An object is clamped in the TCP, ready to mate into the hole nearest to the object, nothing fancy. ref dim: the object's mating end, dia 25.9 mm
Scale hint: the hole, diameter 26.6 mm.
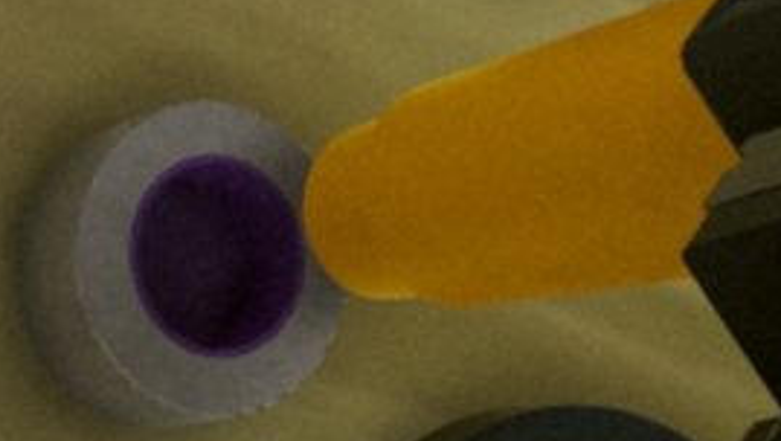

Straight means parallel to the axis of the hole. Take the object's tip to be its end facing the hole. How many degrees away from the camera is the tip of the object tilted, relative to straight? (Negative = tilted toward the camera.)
2°
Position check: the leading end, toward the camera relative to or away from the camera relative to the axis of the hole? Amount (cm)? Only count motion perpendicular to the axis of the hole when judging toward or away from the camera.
1.55 cm away
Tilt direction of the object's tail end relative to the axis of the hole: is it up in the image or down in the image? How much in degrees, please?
1 degree down
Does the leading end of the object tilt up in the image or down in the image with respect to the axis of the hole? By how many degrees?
1 degree up
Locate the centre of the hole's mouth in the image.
(220, 254)
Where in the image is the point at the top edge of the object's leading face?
(352, 129)
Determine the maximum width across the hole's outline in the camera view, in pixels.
188
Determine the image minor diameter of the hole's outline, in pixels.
160
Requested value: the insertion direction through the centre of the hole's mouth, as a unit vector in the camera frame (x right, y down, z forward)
[-0.66, 0.26, 0.70]
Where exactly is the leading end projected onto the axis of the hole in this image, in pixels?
(286, 236)
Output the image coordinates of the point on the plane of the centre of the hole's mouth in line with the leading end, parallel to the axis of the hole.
(306, 231)
